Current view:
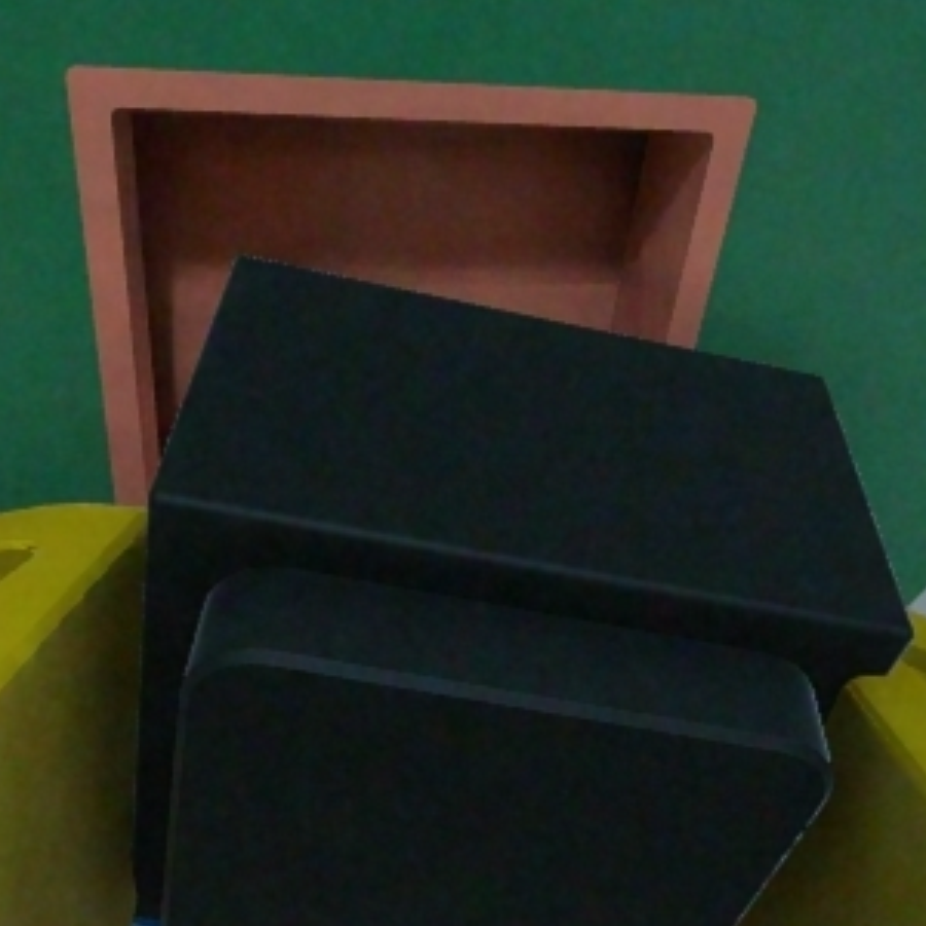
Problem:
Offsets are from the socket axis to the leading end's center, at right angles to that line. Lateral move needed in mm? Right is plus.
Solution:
-1.9 mm
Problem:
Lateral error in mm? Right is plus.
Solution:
1.9 mm
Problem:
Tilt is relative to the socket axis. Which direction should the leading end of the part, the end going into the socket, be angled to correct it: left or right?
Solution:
left
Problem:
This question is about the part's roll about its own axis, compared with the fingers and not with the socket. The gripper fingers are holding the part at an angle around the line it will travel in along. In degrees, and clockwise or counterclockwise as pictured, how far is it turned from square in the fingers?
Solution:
8 degrees, clockwise
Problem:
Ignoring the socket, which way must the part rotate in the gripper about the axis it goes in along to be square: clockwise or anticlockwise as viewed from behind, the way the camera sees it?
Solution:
anticlockwise
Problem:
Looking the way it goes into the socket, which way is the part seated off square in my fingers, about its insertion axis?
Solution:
Clockwise
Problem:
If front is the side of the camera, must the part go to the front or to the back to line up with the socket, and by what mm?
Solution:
To the front, 5.0 mm.
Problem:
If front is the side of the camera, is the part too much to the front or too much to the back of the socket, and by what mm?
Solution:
Too much to the back, 5.0 mm.
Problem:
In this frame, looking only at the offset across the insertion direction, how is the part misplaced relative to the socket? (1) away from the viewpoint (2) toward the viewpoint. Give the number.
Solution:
1
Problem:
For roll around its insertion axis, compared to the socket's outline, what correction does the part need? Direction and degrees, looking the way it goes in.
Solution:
Counterclockwise 7°
